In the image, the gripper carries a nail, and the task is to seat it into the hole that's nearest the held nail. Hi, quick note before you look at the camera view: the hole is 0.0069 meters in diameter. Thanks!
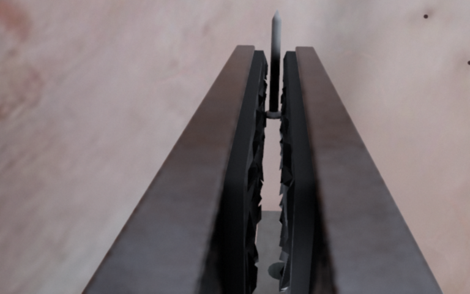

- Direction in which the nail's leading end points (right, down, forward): [-0.03, 0.97, 0.23]
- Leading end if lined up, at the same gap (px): (285, 114)
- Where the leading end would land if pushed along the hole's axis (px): (270, 274)
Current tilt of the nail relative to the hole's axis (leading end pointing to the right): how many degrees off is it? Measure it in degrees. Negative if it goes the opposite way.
-1
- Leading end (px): (273, 116)
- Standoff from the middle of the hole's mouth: 41.5 mm
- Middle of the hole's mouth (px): (281, 270)
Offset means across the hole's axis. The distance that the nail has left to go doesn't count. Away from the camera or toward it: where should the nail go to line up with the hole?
Away from it
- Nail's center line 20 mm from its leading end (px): (276, 27)
